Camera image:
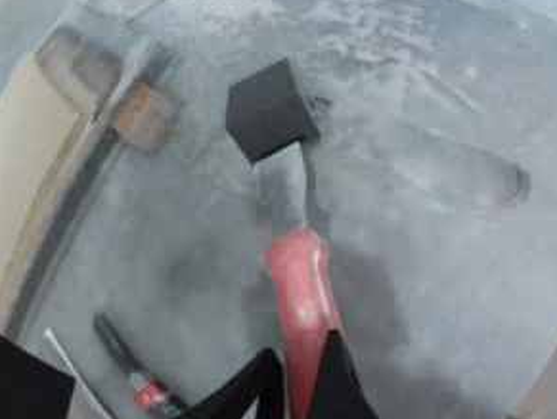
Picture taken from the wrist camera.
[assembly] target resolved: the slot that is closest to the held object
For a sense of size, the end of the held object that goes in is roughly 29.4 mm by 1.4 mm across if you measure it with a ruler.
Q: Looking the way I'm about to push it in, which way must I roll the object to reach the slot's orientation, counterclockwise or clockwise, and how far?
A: Clockwise, 7.2°.
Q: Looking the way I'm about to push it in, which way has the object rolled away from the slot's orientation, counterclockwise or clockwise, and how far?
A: Counterclockwise, 7.2°.
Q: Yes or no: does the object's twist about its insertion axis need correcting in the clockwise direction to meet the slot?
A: Yes
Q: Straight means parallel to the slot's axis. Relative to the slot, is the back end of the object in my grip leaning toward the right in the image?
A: Yes
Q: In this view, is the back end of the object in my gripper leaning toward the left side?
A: No
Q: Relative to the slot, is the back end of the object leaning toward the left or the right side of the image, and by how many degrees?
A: Toward the right side, 2.0 degrees
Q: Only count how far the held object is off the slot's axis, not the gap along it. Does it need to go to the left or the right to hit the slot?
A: right
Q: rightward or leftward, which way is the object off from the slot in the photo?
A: leftward
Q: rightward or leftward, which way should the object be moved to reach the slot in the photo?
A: rightward
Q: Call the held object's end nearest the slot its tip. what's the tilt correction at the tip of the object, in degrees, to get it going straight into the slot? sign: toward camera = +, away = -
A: -9.7°
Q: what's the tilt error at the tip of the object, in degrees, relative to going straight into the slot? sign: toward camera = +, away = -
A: +9.7°
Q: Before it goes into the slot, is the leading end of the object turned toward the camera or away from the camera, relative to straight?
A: toward
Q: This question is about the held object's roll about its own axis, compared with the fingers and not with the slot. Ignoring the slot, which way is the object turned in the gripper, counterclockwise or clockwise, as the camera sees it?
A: It's turned counterclockwise in the gripper.
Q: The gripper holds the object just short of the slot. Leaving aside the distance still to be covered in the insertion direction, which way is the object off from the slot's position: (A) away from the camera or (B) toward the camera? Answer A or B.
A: B
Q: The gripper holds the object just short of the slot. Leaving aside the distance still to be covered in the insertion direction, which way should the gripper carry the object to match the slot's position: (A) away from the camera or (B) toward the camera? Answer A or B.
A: A
